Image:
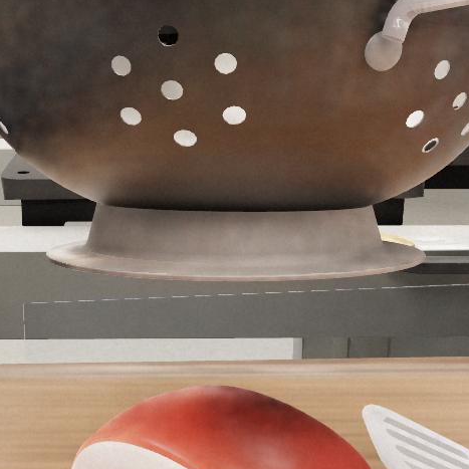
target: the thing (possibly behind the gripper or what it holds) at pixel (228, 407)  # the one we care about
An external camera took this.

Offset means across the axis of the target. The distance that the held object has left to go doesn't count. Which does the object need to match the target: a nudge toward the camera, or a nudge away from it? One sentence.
It needs a nudge away from the camera.

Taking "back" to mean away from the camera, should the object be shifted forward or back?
back

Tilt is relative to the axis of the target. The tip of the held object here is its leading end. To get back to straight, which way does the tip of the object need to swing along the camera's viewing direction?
Away from the camera

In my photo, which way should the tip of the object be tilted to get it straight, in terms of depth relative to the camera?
Away from the camera

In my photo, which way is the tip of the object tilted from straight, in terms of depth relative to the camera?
Toward the camera
